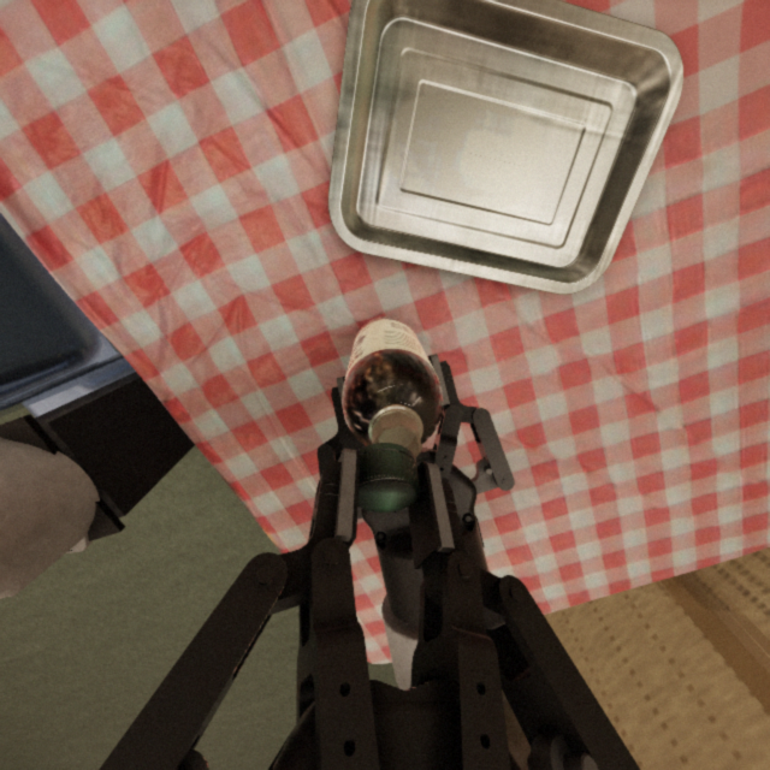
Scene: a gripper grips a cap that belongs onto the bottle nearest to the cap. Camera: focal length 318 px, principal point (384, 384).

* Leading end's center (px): (383, 462)
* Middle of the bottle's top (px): (397, 446)
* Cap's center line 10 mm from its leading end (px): (384, 481)
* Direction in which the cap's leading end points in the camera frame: [-0.03, -0.66, 0.75]
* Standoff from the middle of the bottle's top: 8.3 mm
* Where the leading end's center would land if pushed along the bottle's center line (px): (383, 452)
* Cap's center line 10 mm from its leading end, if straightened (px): (383, 476)
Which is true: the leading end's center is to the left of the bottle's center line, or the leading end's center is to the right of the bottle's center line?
Left
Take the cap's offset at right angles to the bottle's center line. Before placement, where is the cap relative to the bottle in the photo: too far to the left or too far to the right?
It's too far to the left.
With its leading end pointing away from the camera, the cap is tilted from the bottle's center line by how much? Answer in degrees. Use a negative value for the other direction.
-20
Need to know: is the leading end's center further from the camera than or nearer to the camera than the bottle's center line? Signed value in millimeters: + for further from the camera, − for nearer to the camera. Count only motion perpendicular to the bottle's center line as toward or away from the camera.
2.9
